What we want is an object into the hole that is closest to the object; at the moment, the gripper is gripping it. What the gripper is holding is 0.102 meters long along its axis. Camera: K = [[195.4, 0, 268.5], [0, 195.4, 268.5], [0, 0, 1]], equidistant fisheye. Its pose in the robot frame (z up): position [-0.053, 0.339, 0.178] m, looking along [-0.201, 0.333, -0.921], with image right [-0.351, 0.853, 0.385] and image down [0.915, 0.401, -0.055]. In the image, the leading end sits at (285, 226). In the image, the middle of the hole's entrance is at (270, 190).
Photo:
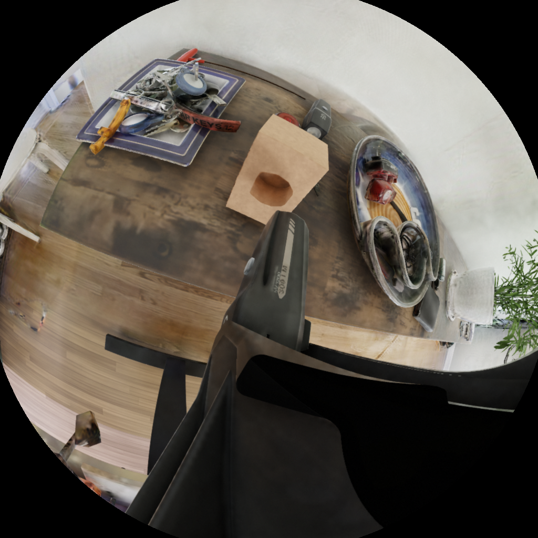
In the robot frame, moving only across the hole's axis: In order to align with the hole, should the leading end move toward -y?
yes
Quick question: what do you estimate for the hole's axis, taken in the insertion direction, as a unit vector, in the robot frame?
[-0.95, 0.00, -0.31]
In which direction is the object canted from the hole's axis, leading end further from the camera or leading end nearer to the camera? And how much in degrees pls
6° further
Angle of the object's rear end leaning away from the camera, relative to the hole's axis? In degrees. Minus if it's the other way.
-6
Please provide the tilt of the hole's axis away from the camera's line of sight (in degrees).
39
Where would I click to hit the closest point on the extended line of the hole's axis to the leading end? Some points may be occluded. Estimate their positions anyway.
(260, 217)
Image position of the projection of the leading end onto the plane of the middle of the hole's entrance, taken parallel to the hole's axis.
(291, 198)
